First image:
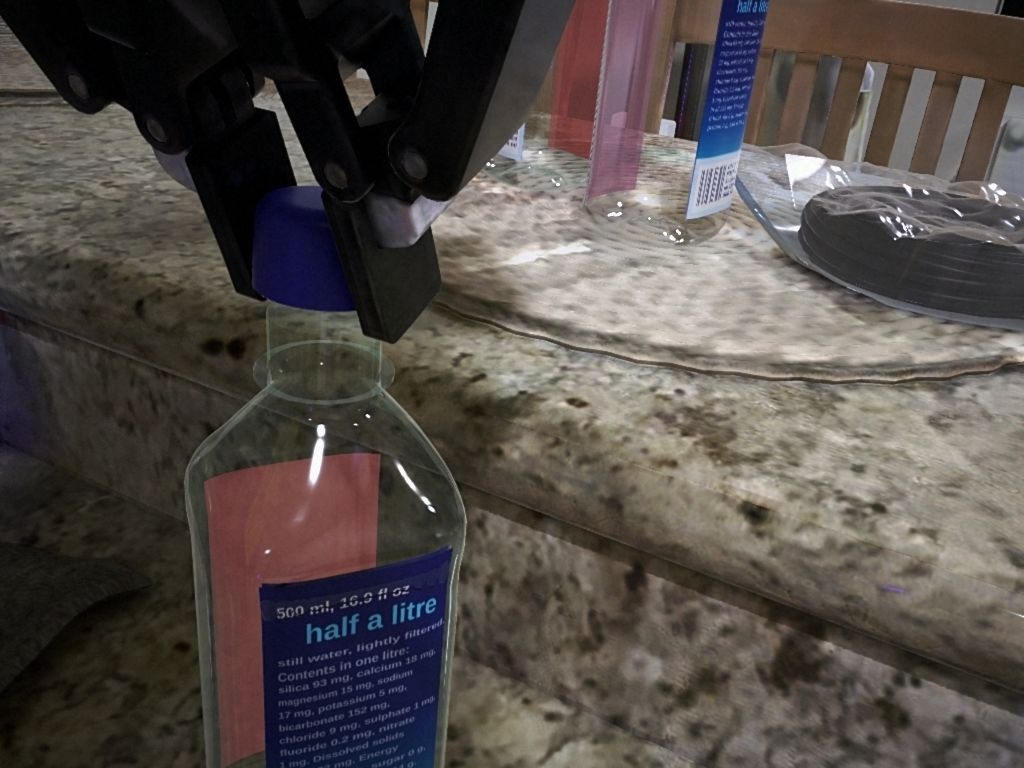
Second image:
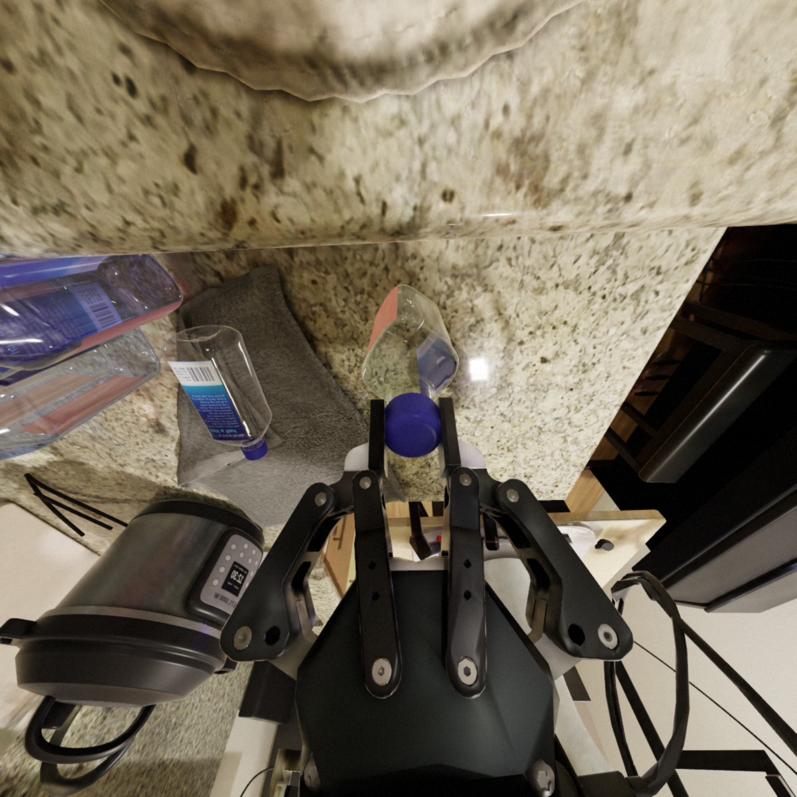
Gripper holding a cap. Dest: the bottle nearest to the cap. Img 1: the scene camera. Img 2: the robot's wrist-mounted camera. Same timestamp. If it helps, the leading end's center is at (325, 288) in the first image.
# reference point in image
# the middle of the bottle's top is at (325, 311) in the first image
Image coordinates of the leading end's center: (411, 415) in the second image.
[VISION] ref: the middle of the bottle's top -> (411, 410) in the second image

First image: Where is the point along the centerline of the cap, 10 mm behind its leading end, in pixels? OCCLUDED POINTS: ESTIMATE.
(327, 244)

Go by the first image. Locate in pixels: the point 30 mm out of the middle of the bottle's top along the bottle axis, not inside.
(325, 178)

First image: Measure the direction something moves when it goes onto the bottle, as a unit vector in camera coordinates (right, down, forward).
[-0.09, 0.90, 0.43]

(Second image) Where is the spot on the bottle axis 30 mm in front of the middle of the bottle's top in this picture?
(413, 448)

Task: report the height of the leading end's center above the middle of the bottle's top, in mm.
5.4

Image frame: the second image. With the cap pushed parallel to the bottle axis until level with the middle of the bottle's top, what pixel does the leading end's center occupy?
(411, 409)

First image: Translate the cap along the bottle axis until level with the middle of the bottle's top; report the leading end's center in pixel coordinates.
(325, 311)

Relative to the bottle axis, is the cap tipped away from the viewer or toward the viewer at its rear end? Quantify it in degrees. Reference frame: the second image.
3° toward

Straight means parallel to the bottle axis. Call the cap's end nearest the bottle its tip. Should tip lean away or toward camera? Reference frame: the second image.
toward

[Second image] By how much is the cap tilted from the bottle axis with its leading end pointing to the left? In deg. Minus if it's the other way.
0

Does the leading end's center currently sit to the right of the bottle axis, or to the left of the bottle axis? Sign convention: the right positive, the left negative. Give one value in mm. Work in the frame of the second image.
-0.1

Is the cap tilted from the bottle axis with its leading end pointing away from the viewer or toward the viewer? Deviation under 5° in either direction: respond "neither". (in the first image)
neither

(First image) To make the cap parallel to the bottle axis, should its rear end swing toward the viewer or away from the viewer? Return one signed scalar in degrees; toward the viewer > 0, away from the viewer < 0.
3
